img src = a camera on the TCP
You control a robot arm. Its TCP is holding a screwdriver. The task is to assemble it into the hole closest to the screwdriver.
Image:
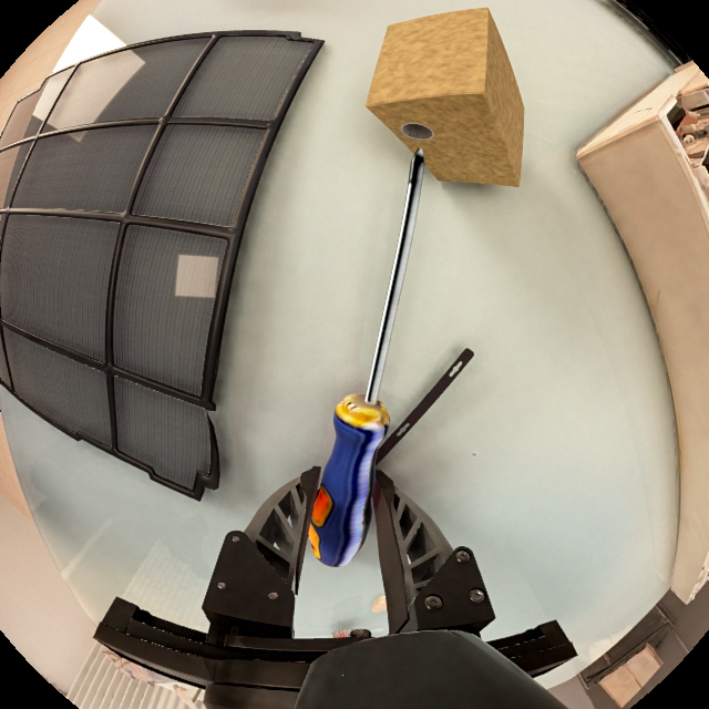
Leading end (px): x=420, y=148
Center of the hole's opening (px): x=417, y=131
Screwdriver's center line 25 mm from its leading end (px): x=408, y=214
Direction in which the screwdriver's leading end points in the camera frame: [0.17, -0.93, -0.33]
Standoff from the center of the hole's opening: 7.2 mm
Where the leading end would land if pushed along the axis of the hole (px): x=423, y=132
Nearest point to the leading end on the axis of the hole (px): x=414, y=147
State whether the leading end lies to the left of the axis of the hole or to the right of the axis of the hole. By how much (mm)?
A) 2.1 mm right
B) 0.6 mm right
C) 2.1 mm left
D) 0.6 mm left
A
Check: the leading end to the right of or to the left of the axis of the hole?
Right
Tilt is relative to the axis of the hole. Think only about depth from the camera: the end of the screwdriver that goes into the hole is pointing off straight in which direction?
Toward the camera
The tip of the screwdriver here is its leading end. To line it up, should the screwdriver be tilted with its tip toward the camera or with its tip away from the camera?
Tilt it 8° with its tip away from the camera.
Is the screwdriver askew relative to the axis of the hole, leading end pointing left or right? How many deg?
Left, 1 degree
